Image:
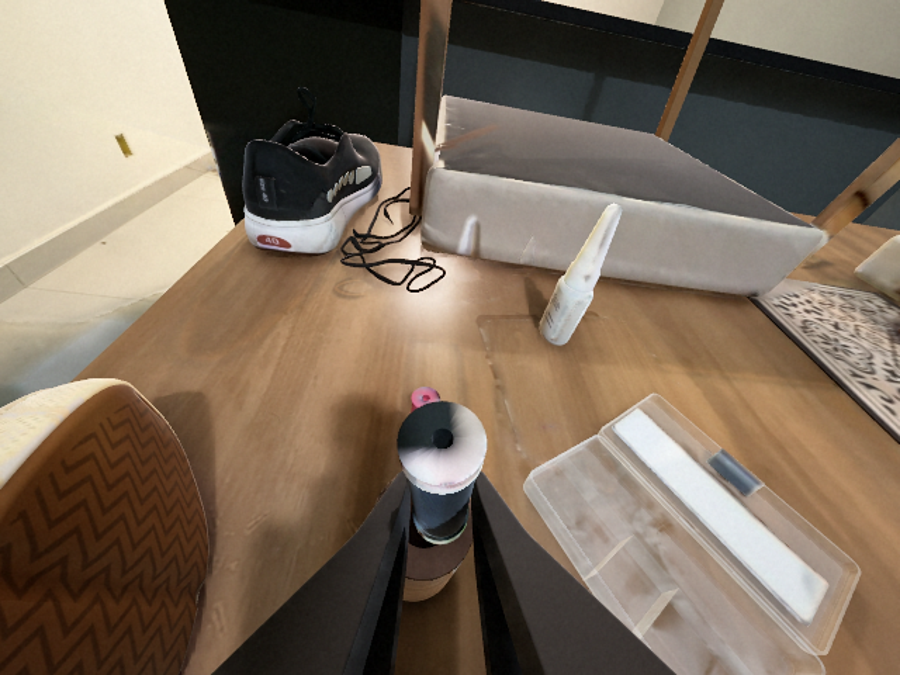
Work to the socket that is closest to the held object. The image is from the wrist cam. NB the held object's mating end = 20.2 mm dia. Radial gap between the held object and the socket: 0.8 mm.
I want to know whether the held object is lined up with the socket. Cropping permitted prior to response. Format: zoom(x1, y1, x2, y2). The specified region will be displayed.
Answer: zoom(310, 390, 590, 670)
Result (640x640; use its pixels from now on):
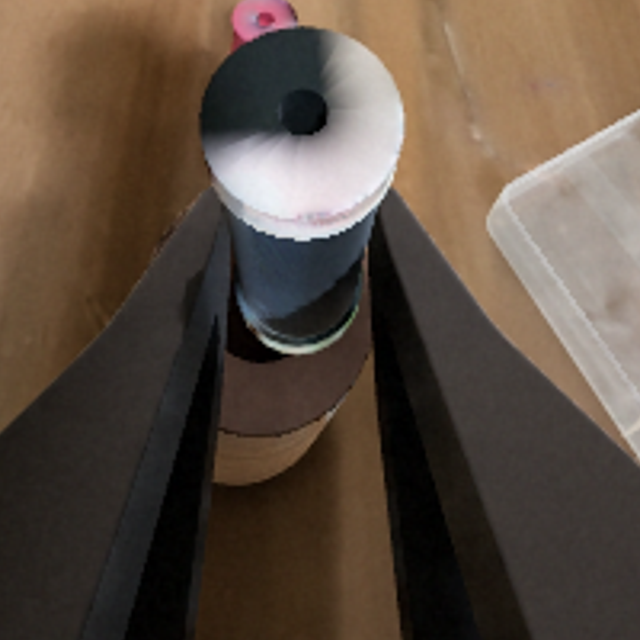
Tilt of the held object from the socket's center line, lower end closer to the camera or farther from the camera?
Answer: Farther
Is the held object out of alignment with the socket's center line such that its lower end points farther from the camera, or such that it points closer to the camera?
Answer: Farther
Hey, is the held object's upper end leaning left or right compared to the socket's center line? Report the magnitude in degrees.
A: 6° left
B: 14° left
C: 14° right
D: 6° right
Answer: A
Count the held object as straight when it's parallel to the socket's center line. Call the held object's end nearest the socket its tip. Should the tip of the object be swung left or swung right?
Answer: It should be swung left.
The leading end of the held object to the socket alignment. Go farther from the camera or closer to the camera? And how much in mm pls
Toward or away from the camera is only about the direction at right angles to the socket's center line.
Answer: 1.6 mm farther
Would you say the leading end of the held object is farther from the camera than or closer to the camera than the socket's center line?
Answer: Closer
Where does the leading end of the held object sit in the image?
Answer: (298, 282)
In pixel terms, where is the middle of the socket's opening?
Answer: (262, 292)
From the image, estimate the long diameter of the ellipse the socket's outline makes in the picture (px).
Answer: 133
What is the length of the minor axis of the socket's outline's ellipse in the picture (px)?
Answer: 121
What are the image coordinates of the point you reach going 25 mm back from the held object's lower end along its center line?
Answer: (299, 232)
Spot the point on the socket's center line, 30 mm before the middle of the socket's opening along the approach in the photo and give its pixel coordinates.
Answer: (281, 225)
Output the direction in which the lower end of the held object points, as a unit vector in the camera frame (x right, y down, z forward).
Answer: [-0.03, 0.67, 0.74]
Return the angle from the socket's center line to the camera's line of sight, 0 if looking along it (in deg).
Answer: 18
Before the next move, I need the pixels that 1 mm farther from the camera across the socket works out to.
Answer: 6.1
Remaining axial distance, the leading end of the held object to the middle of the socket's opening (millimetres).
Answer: 15.7 mm
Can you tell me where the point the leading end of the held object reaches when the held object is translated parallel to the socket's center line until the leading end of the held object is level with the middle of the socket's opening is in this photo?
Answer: (287, 312)
